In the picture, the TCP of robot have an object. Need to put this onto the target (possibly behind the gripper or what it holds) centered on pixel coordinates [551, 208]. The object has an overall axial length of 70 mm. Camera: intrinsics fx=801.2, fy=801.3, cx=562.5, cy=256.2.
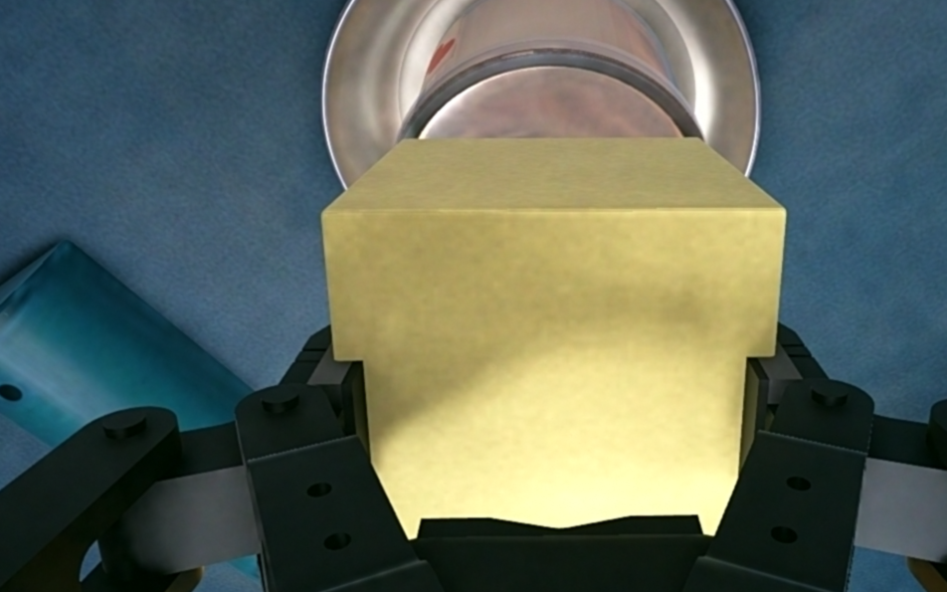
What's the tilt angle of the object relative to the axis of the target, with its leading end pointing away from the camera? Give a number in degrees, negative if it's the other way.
17.6
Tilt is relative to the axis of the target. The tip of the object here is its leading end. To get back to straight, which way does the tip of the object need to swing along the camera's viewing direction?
Toward the camera
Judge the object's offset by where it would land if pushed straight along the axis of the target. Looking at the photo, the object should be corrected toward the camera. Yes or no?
Yes
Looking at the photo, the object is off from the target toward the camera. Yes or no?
No
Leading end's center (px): x=552, y=281
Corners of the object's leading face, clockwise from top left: x=401, y=138, x=700, y=136, x=687, y=408, x=417, y=411
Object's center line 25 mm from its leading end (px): x=553, y=318
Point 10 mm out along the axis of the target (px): x=551, y=229
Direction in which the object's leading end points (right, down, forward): [-0.02, -0.29, 0.96]
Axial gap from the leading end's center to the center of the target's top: 16.4 mm
